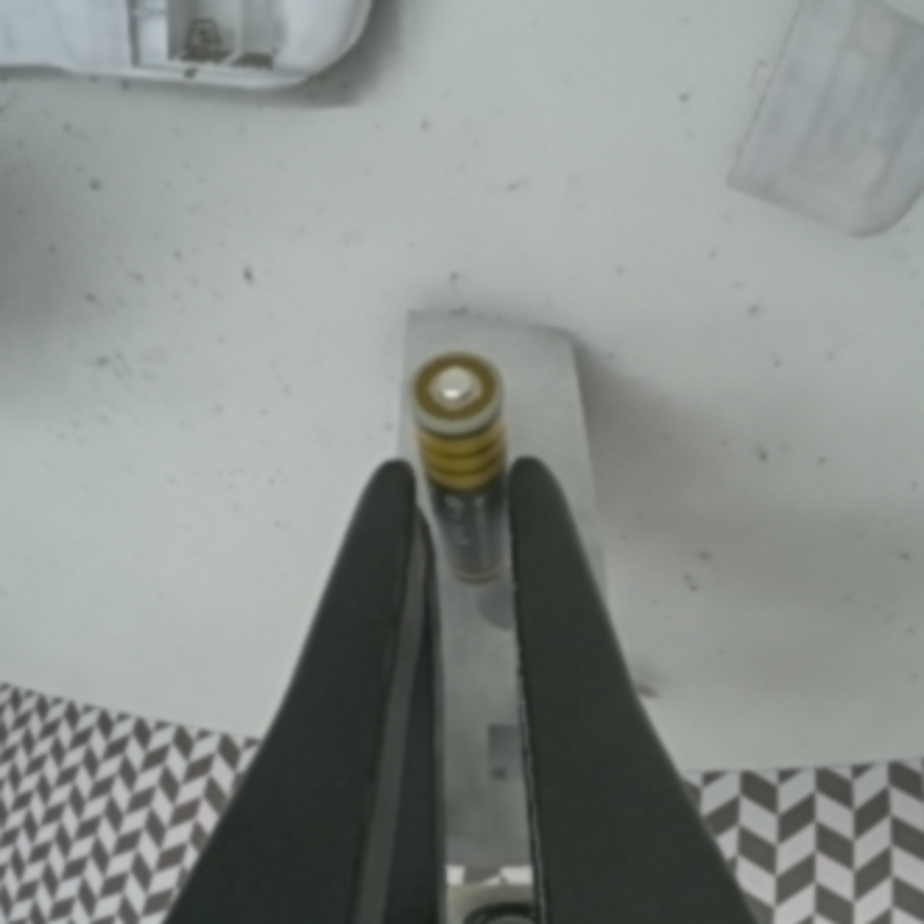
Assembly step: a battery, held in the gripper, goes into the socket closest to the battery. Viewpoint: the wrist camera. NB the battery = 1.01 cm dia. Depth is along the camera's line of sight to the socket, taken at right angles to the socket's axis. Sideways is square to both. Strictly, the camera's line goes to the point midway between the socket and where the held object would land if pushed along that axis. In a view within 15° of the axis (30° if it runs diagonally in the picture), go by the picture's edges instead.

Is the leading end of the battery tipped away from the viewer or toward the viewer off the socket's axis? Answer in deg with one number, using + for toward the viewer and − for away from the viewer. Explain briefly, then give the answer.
Leading end at [477, 557]
30 mm back along its center line: [463, 453]
If it were straight, that would be at [520, 427]
The difference has a component of 37.8 px toward the viewer
At about 6.27 px/mm, that's 37.8 / 6.27 = 6.0 mm
Its tail end leans asin(6.0 / 30) = 12° that way, so its leading end points away from the viewer
Answer: -12
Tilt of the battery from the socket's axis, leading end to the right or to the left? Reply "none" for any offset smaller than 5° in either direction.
Right
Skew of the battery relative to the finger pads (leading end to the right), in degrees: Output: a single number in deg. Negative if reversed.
-2
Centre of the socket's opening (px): [511, 598]
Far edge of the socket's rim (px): [522, 569]
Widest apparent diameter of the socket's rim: 74 px
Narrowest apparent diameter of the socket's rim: 63 px
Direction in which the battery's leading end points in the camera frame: [0.09, 0.53, 0.84]
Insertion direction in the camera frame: [-0.14, 0.63, 0.76]
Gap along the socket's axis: 8.6 mm
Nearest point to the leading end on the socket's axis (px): [523, 572]
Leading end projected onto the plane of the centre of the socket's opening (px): [468, 584]
